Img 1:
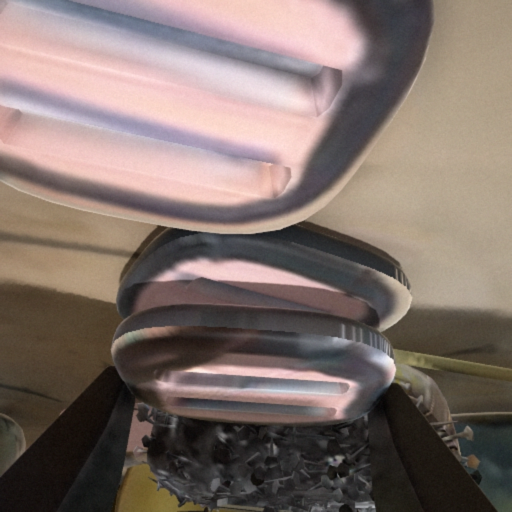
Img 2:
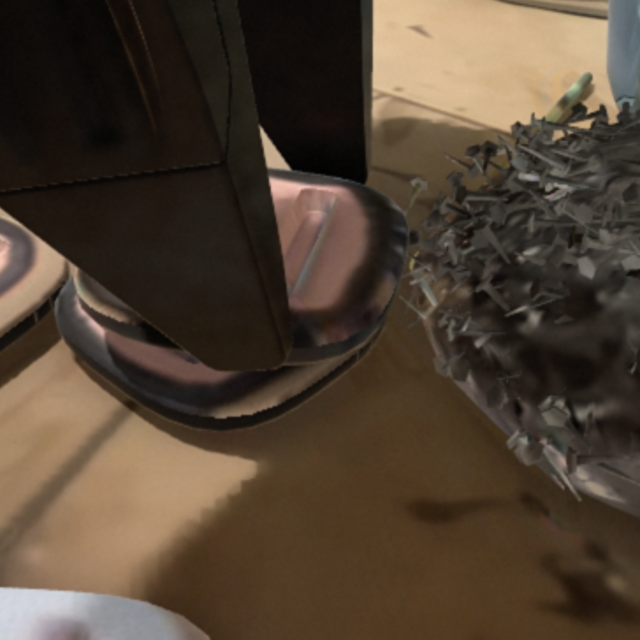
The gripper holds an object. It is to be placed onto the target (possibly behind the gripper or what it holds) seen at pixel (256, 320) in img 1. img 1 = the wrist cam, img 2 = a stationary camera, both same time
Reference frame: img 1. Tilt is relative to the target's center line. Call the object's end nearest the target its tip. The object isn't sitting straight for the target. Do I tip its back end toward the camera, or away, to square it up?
Away
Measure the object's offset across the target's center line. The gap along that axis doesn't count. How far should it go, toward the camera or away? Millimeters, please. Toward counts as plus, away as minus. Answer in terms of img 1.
+4.5 mm
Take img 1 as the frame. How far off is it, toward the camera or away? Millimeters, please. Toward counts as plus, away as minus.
-4.5 mm
